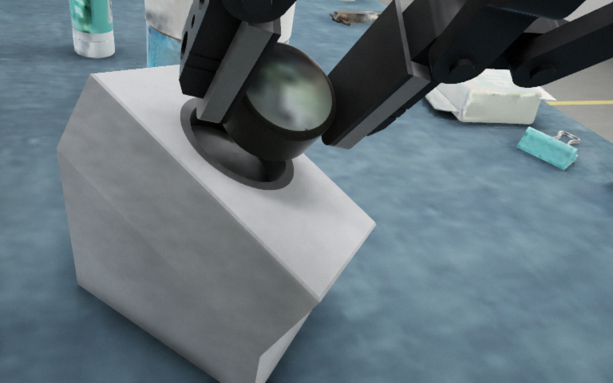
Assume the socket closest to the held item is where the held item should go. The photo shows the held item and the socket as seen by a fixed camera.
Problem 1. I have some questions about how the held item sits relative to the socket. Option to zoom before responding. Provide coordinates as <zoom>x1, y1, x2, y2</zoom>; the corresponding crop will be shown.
<zoom>140, 60, 360, 280</zoom>
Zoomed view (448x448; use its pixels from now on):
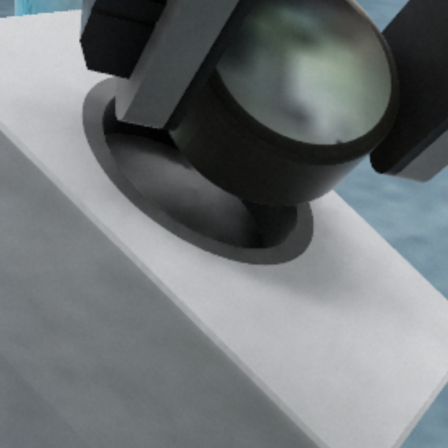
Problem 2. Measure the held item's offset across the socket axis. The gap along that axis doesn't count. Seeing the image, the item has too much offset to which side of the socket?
The right
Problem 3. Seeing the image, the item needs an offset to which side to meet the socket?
The left
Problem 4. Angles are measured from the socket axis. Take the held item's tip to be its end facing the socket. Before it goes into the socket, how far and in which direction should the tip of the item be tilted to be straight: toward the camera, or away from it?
26° toward the camera
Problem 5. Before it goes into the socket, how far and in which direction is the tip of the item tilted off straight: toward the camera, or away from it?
26° away from the camera
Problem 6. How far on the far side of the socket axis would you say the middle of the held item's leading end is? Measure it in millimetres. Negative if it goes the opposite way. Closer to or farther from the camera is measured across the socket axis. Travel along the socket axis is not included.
6.1
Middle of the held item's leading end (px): [259, 112]
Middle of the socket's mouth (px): [204, 166]
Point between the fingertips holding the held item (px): [294, 68]
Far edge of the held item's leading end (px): [307, 49]
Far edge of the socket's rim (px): [234, 126]
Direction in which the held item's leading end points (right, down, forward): [-0.48, 0.35, 0.81]
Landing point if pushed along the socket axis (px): [227, 156]
